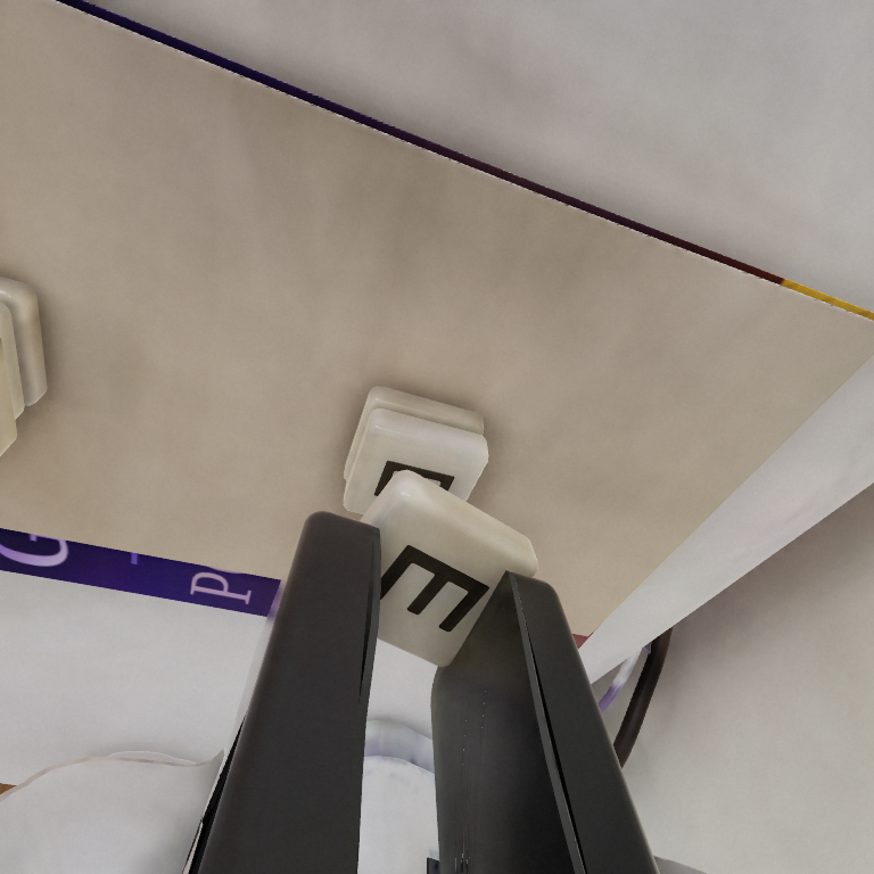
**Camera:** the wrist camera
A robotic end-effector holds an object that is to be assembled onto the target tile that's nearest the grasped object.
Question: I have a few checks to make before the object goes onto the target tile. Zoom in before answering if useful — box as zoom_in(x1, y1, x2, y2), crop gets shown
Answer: zoom_in(280, 250, 740, 710)
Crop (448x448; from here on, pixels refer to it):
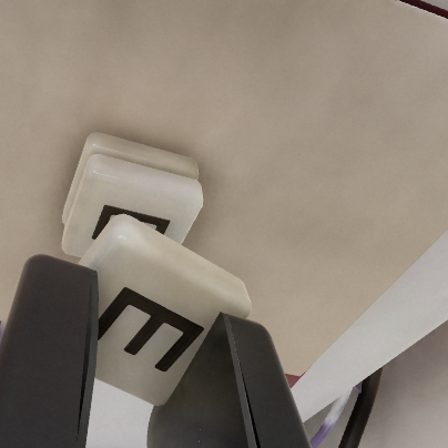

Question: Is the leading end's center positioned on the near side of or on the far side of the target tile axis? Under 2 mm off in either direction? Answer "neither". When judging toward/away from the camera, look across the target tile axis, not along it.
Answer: near side

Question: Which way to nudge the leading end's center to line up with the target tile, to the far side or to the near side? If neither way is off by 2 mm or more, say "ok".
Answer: far side

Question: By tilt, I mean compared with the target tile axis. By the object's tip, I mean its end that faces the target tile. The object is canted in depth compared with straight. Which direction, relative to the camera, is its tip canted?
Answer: Away from the camera

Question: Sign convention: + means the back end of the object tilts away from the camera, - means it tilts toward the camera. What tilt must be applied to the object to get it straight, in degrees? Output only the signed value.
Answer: +14
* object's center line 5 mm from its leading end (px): (142, 330)
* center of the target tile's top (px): (129, 229)
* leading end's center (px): (140, 302)

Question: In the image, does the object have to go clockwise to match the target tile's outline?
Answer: No.

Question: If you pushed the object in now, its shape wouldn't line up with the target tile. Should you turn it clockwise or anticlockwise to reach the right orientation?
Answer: Turn it anticlockwise.

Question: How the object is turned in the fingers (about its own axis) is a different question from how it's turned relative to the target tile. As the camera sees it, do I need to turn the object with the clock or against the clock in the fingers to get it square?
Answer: against

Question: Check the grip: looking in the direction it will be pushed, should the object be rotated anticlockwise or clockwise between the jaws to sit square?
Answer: It should be rotated anticlockwise between the jaws.

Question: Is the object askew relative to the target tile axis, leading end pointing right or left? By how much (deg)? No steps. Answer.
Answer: left, 2 deg

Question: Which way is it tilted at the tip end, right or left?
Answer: left
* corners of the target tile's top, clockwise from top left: (87, 170), (208, 201), (165, 278), (58, 255)
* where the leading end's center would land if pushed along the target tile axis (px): (140, 193)
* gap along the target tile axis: 21 mm
